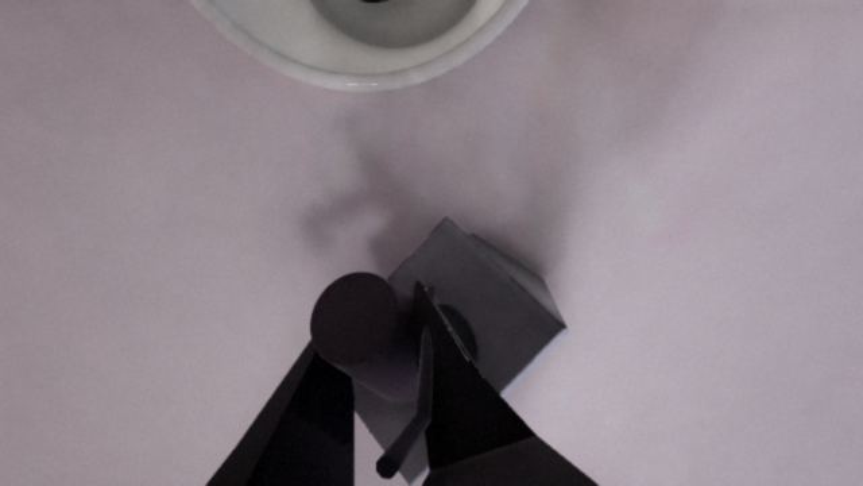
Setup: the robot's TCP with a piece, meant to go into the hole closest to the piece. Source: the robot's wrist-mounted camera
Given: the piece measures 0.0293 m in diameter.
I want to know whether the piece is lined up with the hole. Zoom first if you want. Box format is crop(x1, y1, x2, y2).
crop(290, 280, 490, 480)
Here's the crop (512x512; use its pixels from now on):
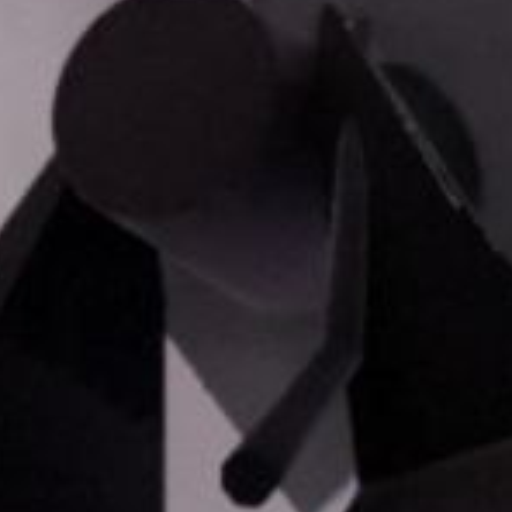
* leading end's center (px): [297, 177]
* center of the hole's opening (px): [345, 188]
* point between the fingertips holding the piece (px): [239, 91]
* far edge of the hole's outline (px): [218, 193]
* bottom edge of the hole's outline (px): [350, 335]
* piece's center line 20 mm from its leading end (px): [227, 134]
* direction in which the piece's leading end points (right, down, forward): [0.29, 0.42, 0.86]
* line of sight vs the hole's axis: 19°
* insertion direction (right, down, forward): [0.32, 0.22, 0.92]
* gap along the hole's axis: 10.2 mm
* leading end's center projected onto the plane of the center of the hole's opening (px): [328, 176]
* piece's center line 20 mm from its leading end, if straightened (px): [220, 179]
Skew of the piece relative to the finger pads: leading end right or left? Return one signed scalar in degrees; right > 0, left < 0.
-5
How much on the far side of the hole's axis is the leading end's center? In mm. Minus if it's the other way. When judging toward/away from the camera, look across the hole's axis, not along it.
2.1
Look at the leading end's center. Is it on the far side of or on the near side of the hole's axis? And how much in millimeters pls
2.1 mm to the far side
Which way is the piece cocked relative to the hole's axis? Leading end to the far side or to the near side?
far side
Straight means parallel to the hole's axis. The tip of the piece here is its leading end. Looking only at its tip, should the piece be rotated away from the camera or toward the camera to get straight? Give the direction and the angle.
Toward the camera, 2°
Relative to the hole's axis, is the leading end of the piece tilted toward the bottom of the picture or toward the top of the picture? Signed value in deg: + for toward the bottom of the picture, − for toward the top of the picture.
12
